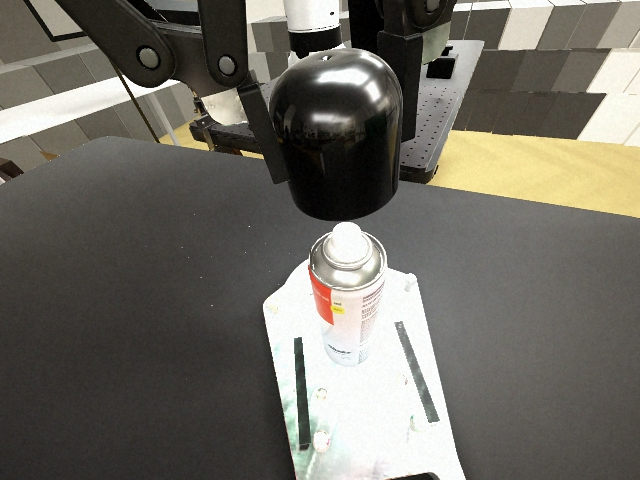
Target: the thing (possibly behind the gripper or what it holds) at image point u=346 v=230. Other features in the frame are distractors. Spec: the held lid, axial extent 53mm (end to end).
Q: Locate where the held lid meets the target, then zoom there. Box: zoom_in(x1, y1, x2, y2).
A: zoom_in(200, 30, 460, 290)
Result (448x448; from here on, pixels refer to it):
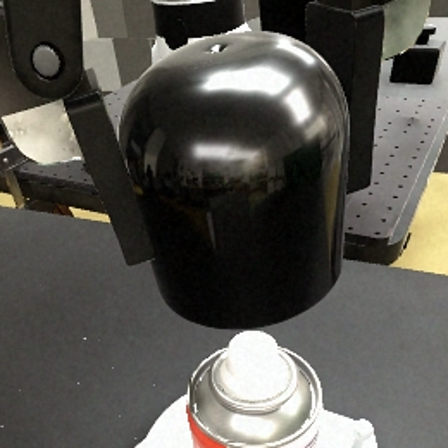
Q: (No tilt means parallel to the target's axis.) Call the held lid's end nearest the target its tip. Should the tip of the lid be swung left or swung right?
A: It should be swung left.
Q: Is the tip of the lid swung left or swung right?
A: It's swung right.
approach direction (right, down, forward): [0.09, 0.68, 0.73]
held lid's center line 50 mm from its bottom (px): [219, 64]
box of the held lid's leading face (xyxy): [158, 210, 342, 330]
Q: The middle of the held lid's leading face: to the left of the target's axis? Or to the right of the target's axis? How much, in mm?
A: left, 1.2 mm
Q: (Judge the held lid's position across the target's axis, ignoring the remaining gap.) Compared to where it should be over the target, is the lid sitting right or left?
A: left
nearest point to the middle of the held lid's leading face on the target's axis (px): [251, 267]
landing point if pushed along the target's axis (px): [248, 341]
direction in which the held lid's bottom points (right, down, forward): [0.18, 0.63, 0.76]
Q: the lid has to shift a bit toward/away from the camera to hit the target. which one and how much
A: toward, 2.3 mm
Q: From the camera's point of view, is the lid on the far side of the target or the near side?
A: The far side
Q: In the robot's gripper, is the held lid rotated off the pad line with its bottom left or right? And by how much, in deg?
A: 0 degrees
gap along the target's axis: 31.4 mm
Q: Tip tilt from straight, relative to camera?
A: 4° away from the camera.
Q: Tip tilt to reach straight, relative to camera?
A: 4° toward the camera.
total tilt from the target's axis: 6 degrees
